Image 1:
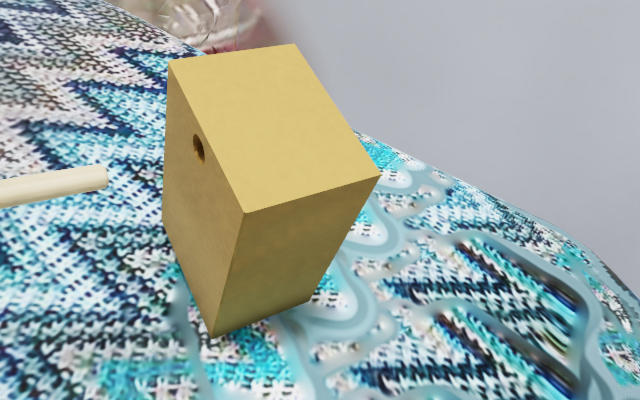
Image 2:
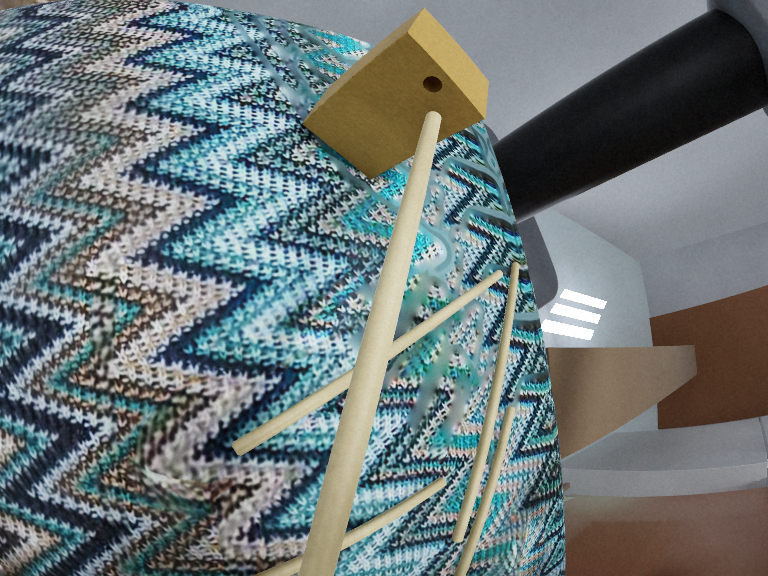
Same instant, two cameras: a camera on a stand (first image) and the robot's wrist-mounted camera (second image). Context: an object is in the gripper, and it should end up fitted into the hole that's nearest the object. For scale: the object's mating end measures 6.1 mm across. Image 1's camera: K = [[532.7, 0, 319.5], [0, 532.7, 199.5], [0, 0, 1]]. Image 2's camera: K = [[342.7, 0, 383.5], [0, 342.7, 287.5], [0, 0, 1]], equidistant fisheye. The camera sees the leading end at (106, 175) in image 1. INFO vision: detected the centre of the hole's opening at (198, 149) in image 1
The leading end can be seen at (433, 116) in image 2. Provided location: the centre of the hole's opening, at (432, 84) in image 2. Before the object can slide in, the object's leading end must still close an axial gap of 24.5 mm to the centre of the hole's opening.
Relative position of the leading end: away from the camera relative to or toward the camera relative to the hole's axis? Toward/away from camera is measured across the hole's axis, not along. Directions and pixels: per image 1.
toward
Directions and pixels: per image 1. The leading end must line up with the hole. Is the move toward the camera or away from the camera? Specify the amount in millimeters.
away, 4 mm
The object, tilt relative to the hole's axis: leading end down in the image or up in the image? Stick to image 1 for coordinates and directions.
down
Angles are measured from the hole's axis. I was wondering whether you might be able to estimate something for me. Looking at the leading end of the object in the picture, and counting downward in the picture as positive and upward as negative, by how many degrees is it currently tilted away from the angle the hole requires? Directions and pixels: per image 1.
+2.5°
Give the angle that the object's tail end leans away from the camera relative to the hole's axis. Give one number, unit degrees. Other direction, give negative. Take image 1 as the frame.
-2.2
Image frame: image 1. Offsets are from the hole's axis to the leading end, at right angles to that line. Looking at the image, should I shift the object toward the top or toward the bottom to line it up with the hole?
Shift it toward the top of the image.
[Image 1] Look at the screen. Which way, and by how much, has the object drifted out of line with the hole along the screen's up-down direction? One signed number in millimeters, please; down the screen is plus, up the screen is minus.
+1 mm
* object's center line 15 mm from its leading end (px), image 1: (36, 187)
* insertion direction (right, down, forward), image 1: [0.85, -0.25, 0.46]
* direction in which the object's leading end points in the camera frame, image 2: [0.23, -0.85, 0.47]
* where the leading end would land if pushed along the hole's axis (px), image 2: (442, 87)
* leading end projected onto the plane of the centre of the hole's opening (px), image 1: (204, 153)
